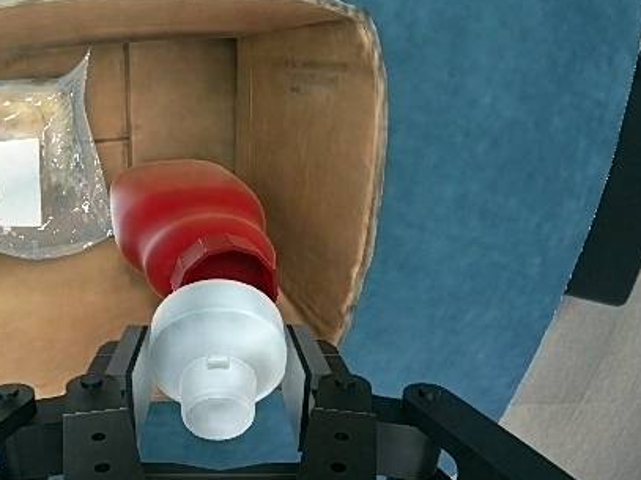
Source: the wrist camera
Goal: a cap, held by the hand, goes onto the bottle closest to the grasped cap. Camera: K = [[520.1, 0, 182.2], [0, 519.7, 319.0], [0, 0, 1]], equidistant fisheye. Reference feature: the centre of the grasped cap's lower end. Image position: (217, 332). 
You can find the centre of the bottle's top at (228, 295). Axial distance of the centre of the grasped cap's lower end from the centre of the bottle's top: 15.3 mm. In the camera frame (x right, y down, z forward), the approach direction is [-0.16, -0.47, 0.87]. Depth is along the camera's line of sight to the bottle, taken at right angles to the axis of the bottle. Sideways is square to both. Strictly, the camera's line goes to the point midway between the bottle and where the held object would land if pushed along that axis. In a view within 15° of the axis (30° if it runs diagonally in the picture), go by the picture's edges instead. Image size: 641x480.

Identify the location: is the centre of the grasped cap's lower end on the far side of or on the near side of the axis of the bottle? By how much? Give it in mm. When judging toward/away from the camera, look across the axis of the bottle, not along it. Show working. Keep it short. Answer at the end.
Leading end at (217, 332), bottle at (228, 295)
Gap along the axis ≈ 15.3 mm
Pushed straight on, it lands at (207, 310)
Its miss has a component of 4.5 px to the far side
Scale that way ≈ 2.58 px/mm
Offset = 4.5 / 2.58 = 1.7 mm
Answer: 1.7 mm to the far side
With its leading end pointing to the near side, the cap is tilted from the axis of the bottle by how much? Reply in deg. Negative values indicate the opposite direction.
5
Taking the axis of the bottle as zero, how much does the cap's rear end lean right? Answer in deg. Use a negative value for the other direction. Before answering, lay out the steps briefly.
Leading end at (217, 332)
30 mm back along its center line: (218, 404)
If it were straight, that would be at (241, 387)
The difference has a component of 28.4 px left
At about 3.72 px/mm, that's 28.4 / 3.72 = 7.6 mm
Its rear end leans asin(7.6 / 30) = 15° that way, so its leading end points right
Answer: -15
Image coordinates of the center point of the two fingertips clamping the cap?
(217, 361)
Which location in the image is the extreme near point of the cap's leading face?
(189, 282)
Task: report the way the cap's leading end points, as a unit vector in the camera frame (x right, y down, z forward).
[0.04, -0.63, 0.78]
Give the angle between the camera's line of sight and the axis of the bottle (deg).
29
